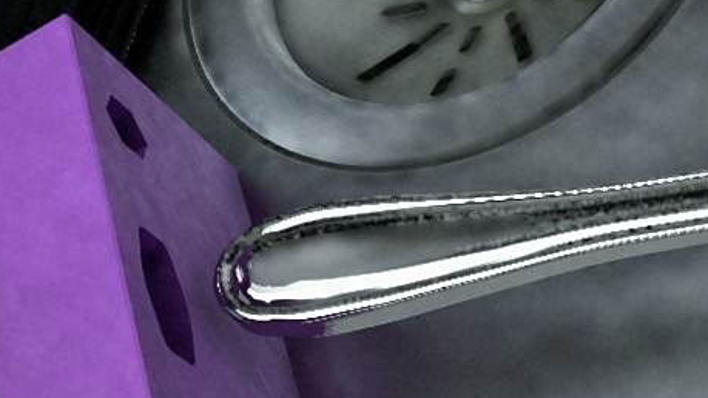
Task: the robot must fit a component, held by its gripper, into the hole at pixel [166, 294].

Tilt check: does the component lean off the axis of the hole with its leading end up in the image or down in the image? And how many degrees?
Up, 18°
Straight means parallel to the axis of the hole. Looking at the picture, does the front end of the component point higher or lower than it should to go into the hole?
higher
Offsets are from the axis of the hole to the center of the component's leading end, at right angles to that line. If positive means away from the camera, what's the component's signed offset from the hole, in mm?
+14.5 mm
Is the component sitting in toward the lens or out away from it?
out
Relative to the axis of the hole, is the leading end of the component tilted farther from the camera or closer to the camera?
Farther
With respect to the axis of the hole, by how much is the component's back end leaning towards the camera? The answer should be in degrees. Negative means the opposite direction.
9
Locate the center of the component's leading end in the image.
[220, 285]
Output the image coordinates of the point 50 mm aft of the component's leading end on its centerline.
[528, 234]
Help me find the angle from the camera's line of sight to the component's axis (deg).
64°
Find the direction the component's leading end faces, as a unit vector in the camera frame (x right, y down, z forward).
[-0.94, 0.18, 0.29]
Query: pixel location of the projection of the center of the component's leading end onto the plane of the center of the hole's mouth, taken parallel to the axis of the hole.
[204, 294]
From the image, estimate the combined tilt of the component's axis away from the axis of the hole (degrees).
20°
